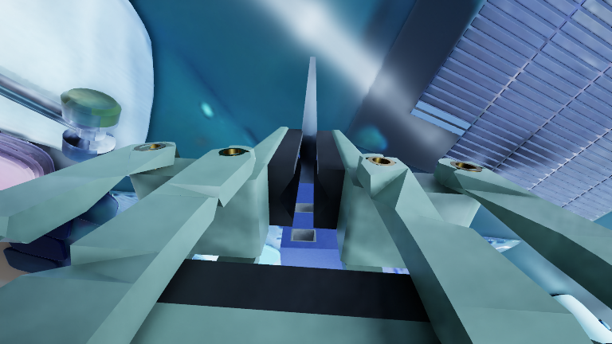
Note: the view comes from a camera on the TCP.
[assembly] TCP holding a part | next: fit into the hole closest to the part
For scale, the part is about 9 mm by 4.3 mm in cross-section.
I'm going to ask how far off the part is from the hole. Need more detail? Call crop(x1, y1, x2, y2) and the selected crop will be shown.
crop(230, 110, 370, 250)
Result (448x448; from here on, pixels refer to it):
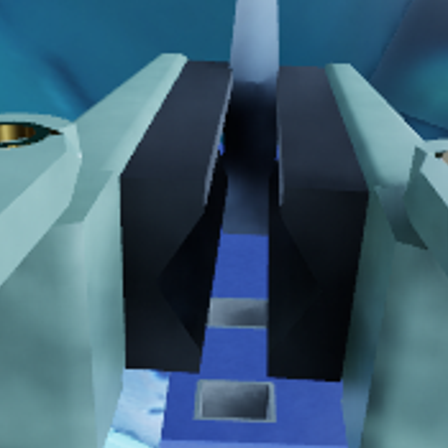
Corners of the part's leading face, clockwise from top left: (224, 223), (269, 225), (268, 236), (222, 233)
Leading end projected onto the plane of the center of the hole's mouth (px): (241, 320)
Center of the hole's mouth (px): (237, 312)
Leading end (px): (246, 229)
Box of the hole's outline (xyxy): [206, 298, 268, 327]
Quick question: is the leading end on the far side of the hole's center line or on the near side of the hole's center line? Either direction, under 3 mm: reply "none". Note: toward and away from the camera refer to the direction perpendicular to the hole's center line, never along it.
none
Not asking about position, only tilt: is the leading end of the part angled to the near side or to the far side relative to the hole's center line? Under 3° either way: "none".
Near side
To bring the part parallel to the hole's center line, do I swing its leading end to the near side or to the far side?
Far side
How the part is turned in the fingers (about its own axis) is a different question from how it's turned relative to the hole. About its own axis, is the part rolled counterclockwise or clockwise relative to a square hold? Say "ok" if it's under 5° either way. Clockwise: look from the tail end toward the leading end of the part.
ok
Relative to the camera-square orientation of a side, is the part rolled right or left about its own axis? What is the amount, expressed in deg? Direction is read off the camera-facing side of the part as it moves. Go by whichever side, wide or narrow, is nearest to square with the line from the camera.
Left, 1°
